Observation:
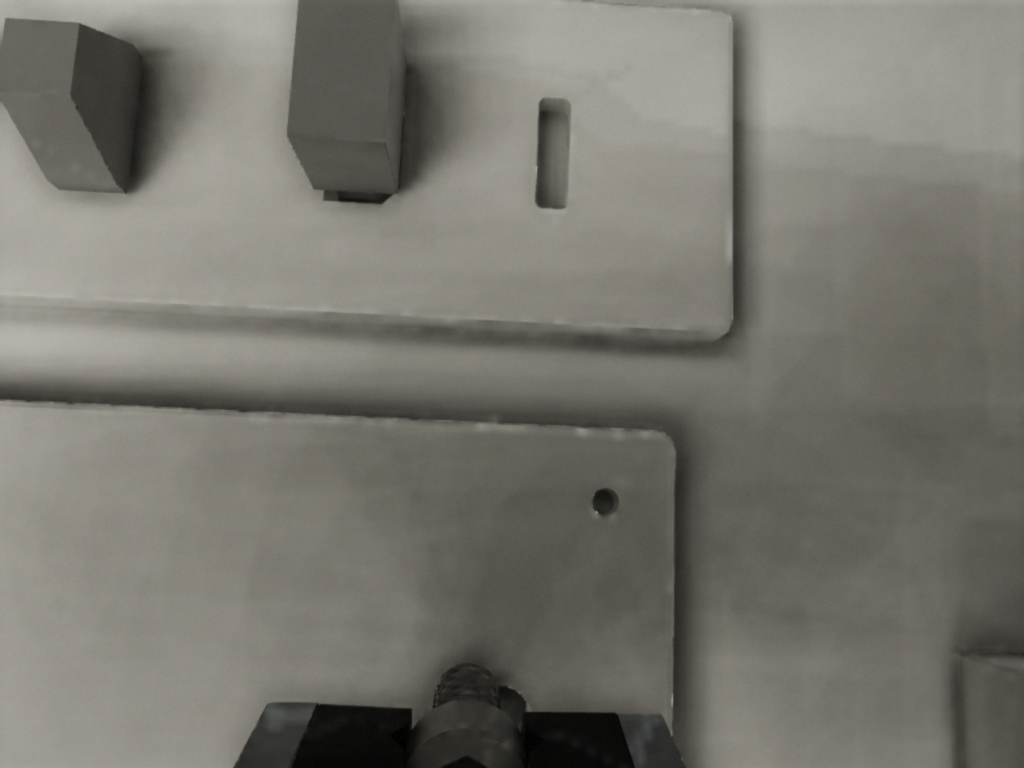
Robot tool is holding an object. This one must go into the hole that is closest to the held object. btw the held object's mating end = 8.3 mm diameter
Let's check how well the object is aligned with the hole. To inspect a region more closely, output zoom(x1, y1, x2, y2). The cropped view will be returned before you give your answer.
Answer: zoom(380, 548, 600, 768)
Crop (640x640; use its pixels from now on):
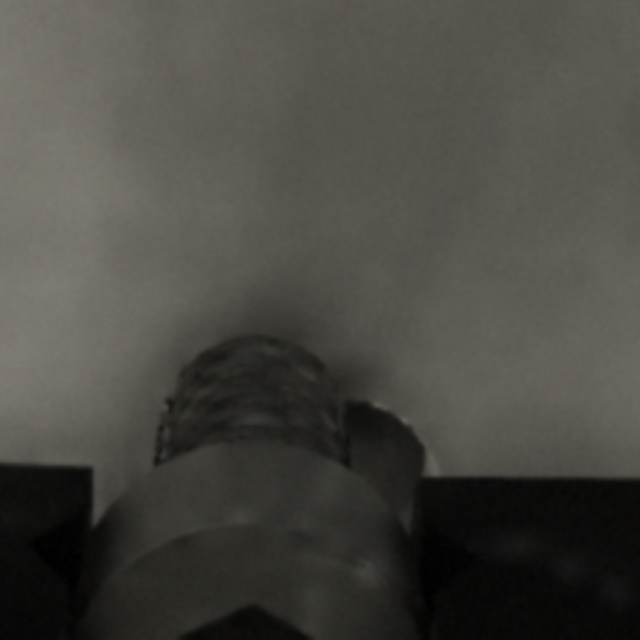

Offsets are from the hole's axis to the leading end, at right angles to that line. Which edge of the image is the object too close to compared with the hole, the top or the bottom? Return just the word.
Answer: top

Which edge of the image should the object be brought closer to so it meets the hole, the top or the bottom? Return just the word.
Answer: bottom

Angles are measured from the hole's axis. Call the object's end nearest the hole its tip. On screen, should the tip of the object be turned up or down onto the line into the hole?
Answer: down

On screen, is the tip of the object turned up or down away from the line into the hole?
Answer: up
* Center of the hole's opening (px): (346, 499)
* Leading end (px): (253, 426)
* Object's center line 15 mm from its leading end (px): (249, 561)
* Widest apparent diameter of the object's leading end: 193 px
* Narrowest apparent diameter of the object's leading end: 185 px
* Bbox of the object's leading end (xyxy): [158, 330, 348, 522]
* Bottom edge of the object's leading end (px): (253, 522)
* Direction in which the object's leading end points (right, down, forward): [-0.04, 0.04, 1.00]
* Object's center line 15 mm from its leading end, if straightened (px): (251, 518)
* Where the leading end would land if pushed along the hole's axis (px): (254, 411)
